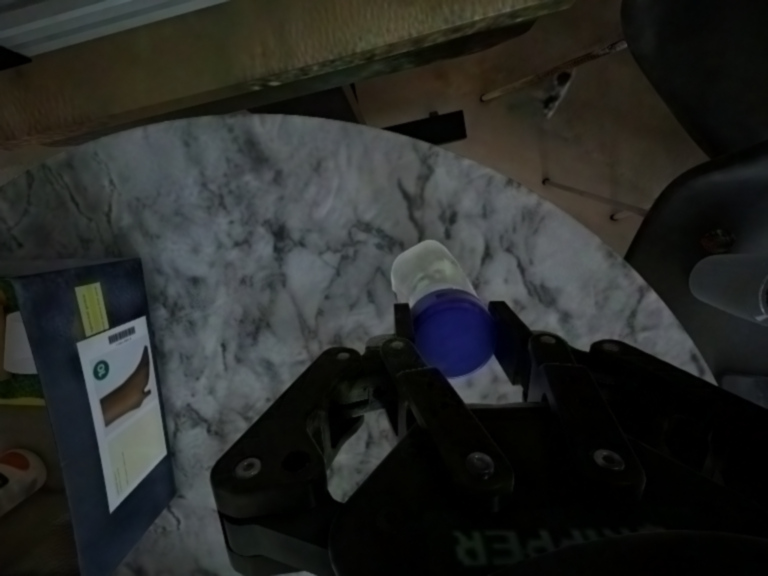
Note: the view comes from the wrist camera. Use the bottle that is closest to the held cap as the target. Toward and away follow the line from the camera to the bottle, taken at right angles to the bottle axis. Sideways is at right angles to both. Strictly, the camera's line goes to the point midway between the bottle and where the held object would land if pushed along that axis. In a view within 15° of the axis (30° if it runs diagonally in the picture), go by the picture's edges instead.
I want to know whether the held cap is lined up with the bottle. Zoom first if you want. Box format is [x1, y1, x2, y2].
[370, 220, 520, 370]
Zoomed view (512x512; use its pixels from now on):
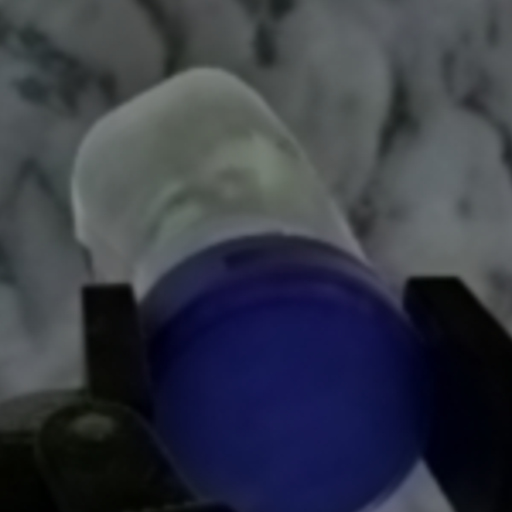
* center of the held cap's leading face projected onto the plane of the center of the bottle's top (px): (238, 299)
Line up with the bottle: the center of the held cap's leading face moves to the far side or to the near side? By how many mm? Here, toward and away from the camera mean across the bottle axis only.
5.6 mm to the far side
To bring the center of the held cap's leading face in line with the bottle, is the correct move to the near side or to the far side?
far side
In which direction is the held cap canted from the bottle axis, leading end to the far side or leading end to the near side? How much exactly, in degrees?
11° to the near side
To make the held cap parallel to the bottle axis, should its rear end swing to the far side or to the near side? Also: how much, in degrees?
11° to the near side
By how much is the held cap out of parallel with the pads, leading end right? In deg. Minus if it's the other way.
1
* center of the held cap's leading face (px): (261, 361)
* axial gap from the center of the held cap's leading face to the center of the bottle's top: 34.6 mm
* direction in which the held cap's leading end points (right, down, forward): [-0.01, -0.37, 0.93]
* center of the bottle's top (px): (248, 330)
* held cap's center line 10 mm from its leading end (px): (274, 396)
